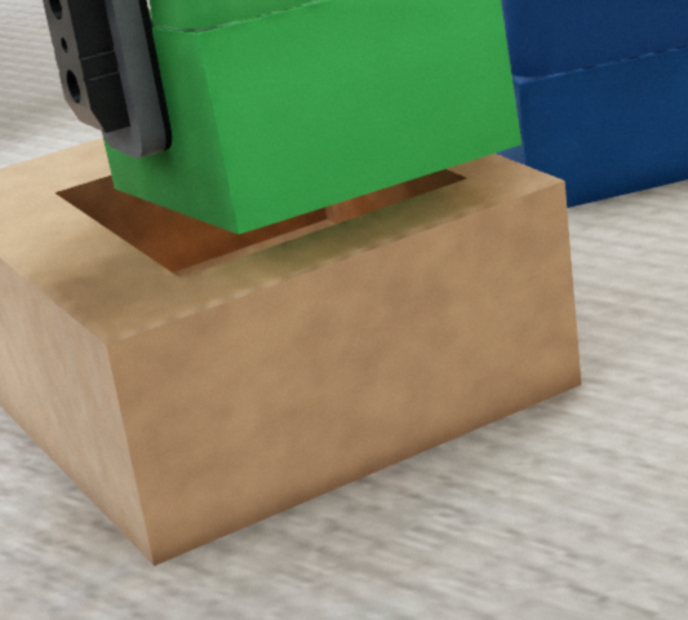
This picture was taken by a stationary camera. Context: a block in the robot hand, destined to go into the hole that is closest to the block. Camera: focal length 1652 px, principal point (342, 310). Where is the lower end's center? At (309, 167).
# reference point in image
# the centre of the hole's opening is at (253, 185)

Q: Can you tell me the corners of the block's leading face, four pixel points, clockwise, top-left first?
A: (114, 188), (366, 114), (522, 144), (238, 234)
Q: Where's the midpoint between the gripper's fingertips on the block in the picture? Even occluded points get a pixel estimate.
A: (292, 93)
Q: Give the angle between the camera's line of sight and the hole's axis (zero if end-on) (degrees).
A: 70
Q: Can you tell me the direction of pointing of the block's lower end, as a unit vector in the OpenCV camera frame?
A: [0.18, 0.93, 0.31]
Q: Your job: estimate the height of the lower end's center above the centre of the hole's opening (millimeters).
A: 8
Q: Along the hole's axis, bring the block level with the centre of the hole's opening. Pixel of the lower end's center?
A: (315, 203)
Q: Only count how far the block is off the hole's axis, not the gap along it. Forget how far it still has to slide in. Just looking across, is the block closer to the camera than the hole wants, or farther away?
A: closer
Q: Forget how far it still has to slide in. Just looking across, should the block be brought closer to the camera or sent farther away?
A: farther away
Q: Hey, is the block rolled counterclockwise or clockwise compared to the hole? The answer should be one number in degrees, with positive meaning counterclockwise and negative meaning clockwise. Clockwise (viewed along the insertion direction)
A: -1
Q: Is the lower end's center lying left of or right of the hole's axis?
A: Right
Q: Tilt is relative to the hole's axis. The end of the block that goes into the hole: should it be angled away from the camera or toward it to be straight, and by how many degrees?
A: Away from the camera, 7°
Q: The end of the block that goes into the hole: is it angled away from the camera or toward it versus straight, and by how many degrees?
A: Toward the camera, 7°
